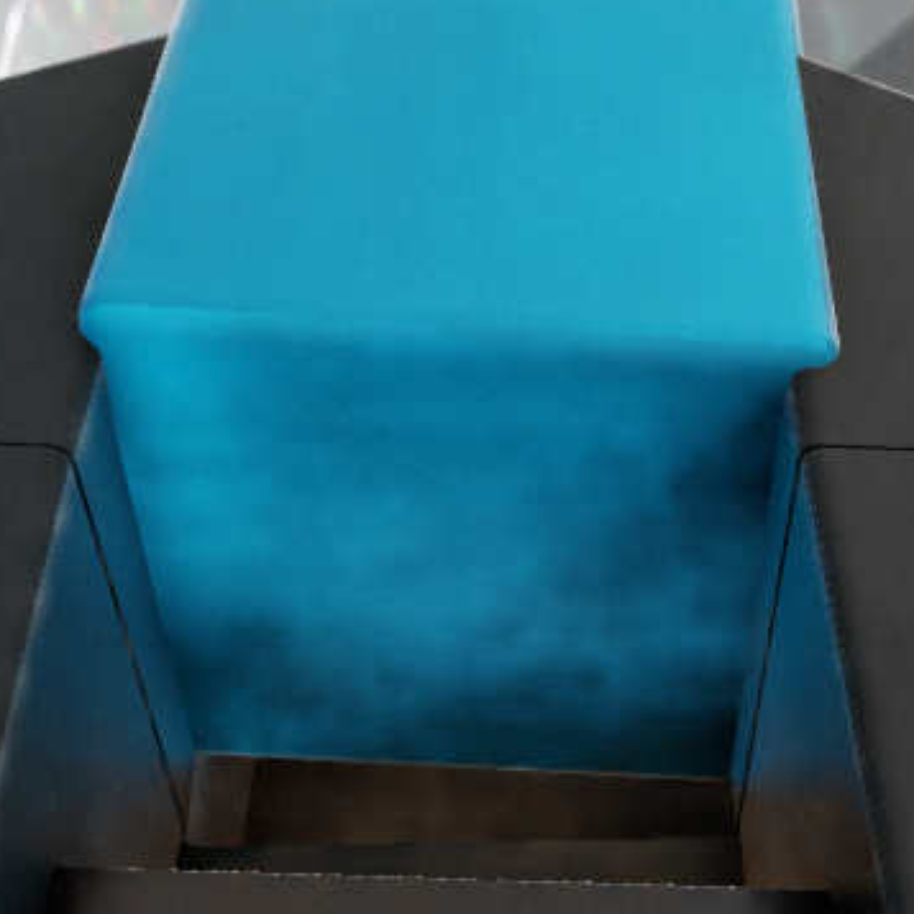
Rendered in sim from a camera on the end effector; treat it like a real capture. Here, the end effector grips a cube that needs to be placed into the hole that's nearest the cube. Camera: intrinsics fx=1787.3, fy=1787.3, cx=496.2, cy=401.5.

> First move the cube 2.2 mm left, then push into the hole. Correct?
No. That move goes the wrong way. Tilt the cube's tail end 6 deg left, pivoting on its leading end. Move the cube 2.2 mm right. Then push it straight in.
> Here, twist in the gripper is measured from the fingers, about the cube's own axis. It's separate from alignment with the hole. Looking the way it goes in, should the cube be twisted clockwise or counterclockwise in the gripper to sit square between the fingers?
It should be twisted counterclockwise in the gripper.
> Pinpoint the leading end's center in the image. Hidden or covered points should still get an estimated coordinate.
(460, 546)
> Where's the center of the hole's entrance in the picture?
(502, 594)
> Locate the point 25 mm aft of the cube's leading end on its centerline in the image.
(487, 192)
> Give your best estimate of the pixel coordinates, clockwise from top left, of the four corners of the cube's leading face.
(233, 337), (720, 377), (743, 807), (134, 758)
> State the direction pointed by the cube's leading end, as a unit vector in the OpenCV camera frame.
[-0.06, 0.71, 0.70]
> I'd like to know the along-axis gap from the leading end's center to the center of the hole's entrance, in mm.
3.7 mm
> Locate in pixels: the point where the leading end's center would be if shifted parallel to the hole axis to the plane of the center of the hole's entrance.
(463, 589)
